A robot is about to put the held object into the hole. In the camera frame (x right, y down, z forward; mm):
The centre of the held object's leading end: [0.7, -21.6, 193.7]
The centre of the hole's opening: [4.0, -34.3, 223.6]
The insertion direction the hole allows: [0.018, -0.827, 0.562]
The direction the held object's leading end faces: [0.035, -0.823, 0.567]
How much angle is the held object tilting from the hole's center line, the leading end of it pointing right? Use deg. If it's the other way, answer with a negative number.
1
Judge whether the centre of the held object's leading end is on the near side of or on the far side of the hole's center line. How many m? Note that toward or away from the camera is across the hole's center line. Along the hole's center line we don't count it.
0.018 m to the near side
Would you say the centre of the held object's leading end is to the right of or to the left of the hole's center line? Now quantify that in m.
0.003 m left
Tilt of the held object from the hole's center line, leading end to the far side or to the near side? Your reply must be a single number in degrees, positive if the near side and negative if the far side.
0
